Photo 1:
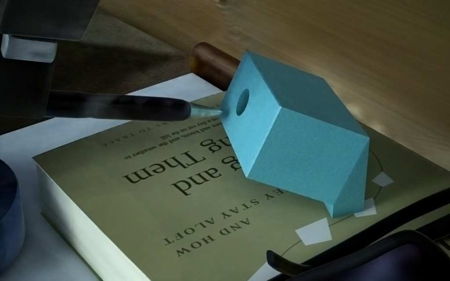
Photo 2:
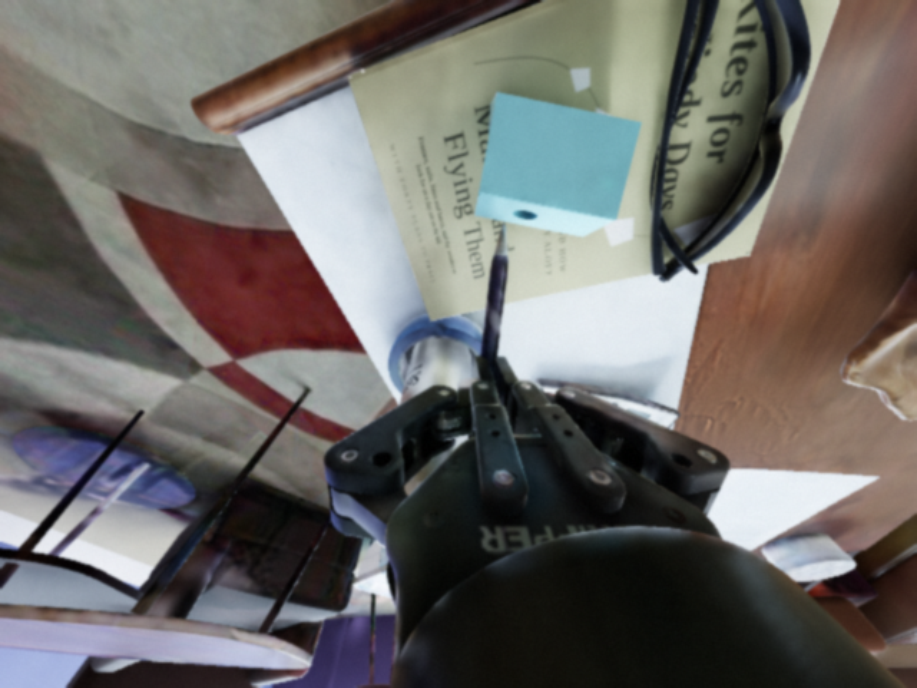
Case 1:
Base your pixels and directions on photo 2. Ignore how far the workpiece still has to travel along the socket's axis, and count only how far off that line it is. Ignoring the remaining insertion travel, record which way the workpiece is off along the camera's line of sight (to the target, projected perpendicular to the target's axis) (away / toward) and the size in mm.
Away, 8.4 mm
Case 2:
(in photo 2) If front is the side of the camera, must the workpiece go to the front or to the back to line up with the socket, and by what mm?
To the front, 8.4 mm.
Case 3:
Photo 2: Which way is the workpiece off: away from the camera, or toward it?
away
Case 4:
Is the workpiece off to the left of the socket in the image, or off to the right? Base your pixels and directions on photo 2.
It's off to the left.
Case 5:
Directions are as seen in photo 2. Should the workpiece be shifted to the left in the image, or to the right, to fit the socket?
It should be shifted to the right.
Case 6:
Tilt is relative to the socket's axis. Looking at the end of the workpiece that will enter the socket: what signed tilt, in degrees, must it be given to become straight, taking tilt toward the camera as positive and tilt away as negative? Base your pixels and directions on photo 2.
-14.1°
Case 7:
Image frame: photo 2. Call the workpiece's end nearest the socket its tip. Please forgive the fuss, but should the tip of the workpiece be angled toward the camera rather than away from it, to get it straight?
No
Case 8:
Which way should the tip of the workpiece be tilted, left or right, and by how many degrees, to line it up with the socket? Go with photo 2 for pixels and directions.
Right, 5.2 degrees
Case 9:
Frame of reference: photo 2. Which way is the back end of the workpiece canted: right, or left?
It's canted right.
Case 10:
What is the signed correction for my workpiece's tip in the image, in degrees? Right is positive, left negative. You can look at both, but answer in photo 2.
5.2°
